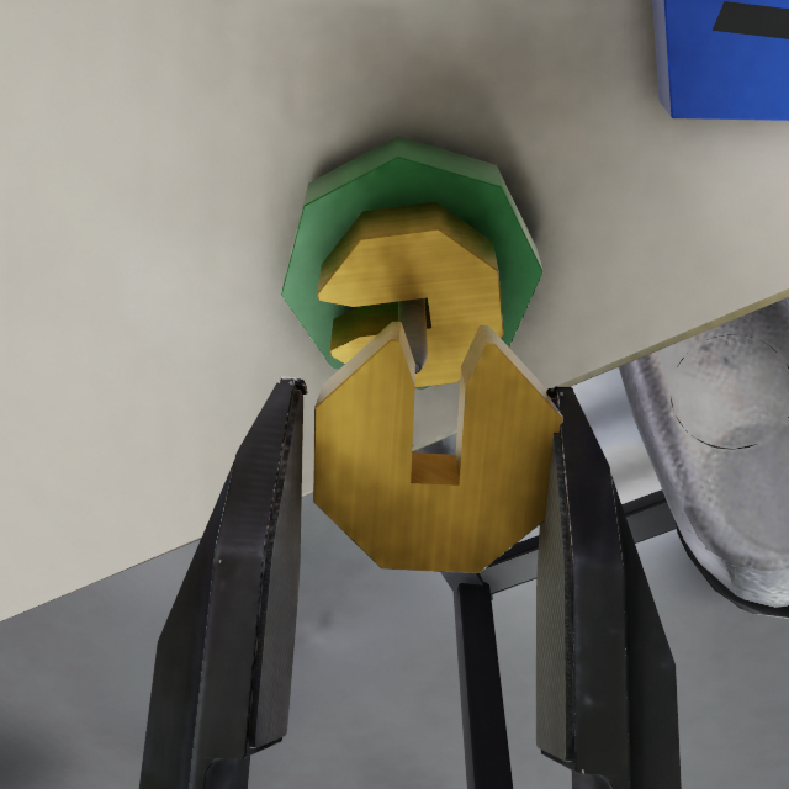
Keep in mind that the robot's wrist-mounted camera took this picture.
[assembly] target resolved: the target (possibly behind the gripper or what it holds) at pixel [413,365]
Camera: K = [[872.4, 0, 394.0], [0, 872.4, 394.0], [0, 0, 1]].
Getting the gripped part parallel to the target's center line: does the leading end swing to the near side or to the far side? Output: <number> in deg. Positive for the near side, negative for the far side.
+19
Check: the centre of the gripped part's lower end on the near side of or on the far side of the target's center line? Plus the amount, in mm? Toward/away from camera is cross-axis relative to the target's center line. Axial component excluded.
near side, 3 mm
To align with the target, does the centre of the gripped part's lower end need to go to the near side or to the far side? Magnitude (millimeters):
far side, 3 mm
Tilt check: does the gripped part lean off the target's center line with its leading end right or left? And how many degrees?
0 degrees
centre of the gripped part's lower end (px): (434, 432)
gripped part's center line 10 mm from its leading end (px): (435, 454)
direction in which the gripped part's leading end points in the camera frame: [0.03, -0.28, 0.96]
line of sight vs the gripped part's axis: 19 degrees
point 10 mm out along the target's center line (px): (414, 396)
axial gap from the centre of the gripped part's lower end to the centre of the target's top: 23 mm
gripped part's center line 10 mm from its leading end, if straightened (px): (437, 473)
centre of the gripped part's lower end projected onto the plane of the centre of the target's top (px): (429, 352)
